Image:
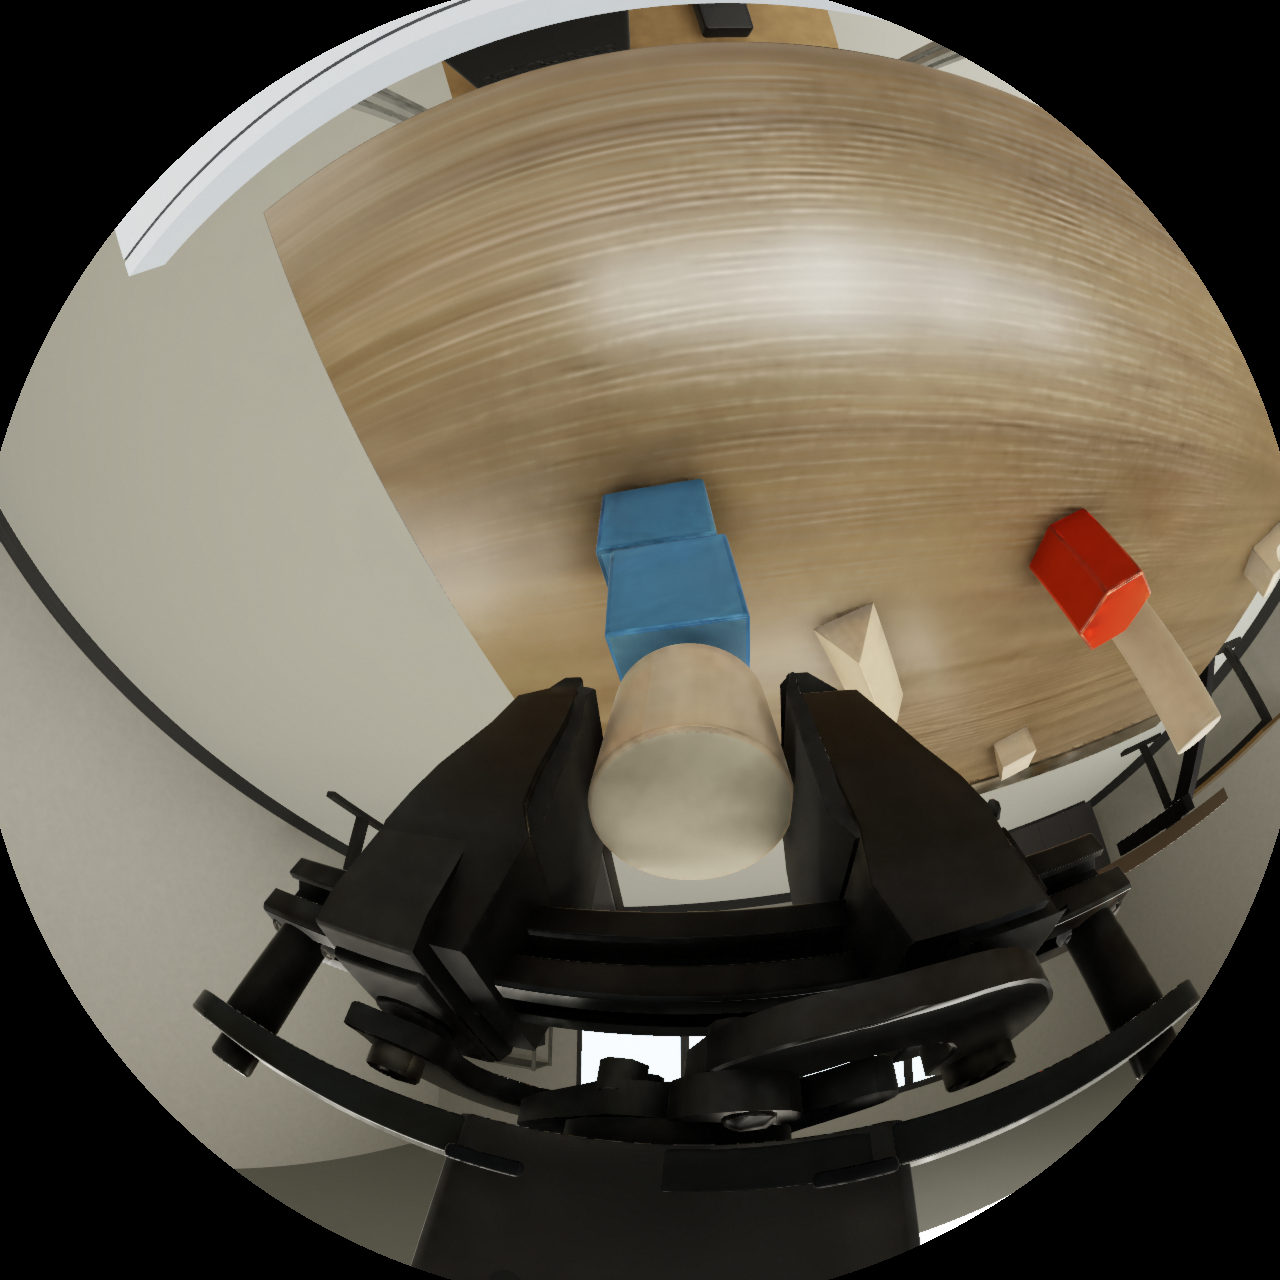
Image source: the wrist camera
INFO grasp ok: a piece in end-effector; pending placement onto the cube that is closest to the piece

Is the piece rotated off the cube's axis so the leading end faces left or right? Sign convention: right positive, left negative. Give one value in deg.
2
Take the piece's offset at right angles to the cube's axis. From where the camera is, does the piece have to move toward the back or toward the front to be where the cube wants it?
back
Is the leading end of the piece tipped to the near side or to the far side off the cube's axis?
far side
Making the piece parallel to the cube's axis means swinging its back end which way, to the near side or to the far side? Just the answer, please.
far side
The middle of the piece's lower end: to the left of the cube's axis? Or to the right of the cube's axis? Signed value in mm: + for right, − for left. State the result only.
0.6
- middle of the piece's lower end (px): (690, 713)
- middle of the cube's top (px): (684, 670)
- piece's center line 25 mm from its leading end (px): (690, 797)
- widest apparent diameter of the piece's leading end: 151 px
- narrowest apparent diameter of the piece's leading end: 131 px
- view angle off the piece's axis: 30°
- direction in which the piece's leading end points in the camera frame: [0.10, -0.35, 0.93]
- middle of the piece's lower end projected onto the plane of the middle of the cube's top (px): (686, 662)
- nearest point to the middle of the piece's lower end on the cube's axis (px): (688, 720)
